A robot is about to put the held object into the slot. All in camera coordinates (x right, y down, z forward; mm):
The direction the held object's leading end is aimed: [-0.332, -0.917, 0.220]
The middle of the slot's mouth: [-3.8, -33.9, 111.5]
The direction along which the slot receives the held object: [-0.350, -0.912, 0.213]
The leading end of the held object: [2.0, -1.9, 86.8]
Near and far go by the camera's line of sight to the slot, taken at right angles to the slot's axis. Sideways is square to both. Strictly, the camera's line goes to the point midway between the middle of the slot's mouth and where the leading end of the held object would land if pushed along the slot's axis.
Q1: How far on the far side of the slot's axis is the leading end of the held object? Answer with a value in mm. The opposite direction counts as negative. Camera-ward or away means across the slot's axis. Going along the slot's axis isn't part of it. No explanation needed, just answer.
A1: -17.6
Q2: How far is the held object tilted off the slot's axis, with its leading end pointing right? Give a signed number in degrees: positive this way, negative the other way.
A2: +1
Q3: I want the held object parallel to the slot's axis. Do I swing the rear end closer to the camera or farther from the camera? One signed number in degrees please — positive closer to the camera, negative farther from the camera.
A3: -1
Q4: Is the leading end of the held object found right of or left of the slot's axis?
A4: Left
